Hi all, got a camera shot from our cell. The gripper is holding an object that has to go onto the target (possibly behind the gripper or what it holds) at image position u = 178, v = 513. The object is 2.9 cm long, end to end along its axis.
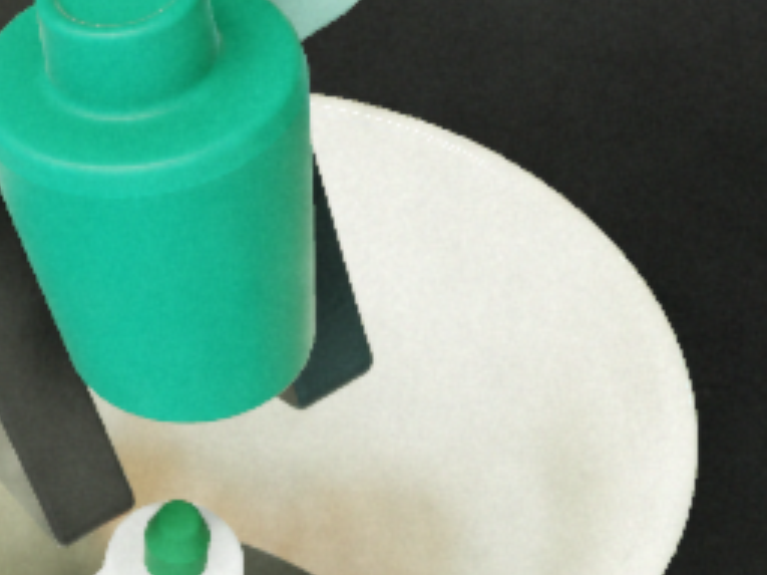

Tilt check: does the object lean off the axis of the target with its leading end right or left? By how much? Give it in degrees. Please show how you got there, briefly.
Leading end at (189, 335)
20 mm back along its center line: (147, 110)
If it were straight, that would be at (195, 99)
The difference has a component of 47.2 px left
At about 17.31 px/mm, that's 47.2 / 17.31 = 2.7 mm
Its tail end leans asin(2.7 / 20) = 8° that way, so its leading end points right
So: 8 deg right
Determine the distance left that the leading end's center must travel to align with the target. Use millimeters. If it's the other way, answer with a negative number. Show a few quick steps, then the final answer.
Leading end at (189, 335), target at (178, 513)
Gap along the axis ≈ 19.7 mm
Pushed straight on, it lands at (185, 510)
Its miss has a component of 6.6 px right
Scale that way ≈ 13.02 px/mm
Offset = 6.6 / 13.02 = 0.5 mm
So: 0.5
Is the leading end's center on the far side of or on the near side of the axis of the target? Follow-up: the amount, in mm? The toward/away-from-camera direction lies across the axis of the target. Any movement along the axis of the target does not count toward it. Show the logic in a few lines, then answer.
Leading end at (189, 335), target at (178, 513)
Gap along the axis ≈ 19.7 mm
Pushed straight on, it lands at (185, 510)
Its miss has a component of 3.8 px to the far side
Scale that way ≈ 10.4 px/mm
Offset = 3.8 / 10.4 = 0.4 mm
So: 0.4 mm to the far side
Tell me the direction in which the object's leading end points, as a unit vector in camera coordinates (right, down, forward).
[0.22, 0.63, 0.74]
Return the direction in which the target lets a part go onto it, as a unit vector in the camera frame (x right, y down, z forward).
[0.08, 0.67, 0.74]
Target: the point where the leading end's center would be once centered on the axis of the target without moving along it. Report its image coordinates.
(181, 339)
